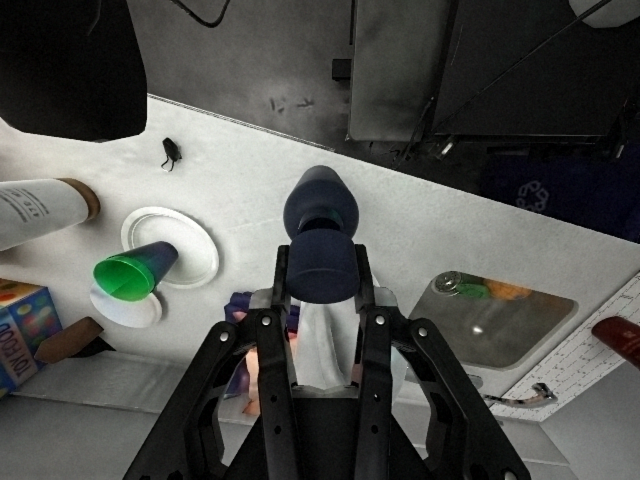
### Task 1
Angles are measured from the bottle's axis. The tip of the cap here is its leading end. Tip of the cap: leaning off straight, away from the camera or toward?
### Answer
Toward
